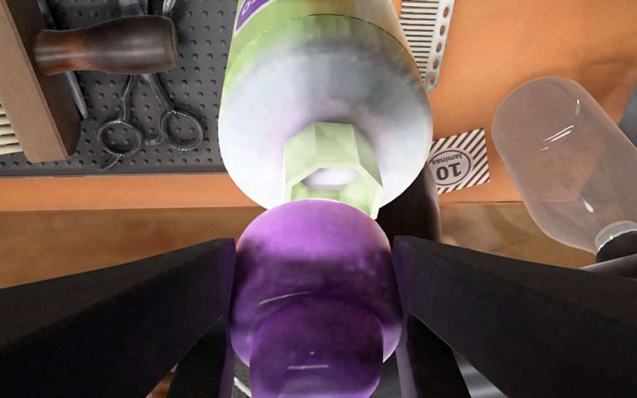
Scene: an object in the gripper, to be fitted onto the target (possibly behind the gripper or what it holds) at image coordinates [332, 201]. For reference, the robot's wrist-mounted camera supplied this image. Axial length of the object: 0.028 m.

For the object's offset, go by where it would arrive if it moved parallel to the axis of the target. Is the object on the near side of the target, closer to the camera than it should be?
Yes

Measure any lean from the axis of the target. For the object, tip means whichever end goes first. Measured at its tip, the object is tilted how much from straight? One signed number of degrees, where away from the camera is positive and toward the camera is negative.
+2.8°

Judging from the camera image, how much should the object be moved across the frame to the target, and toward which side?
4.6 mm toward the right
